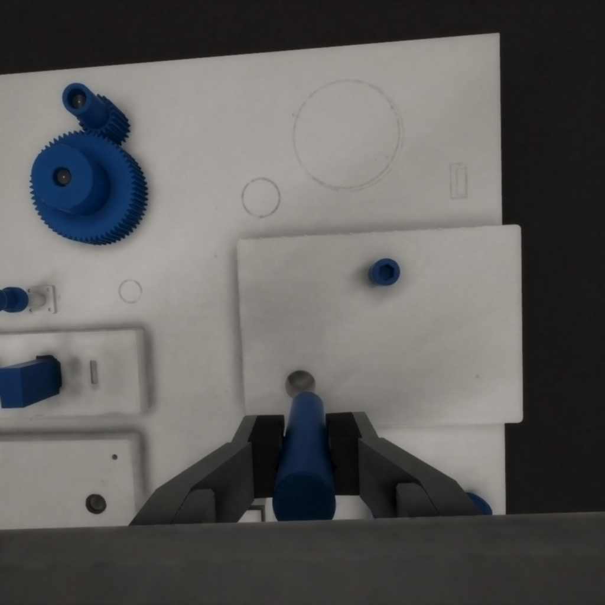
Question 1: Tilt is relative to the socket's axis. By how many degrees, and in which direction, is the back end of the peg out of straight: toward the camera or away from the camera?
2.6°, toward the camera
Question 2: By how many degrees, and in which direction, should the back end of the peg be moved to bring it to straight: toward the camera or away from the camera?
2.6°, away from the camera
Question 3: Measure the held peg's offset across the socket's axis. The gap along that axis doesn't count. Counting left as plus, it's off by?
-4 mm
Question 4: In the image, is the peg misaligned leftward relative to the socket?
No
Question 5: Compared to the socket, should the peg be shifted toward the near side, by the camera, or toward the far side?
Toward the near side, 4 mm.
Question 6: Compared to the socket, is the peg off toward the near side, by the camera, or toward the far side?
Toward the far side, 4 mm.
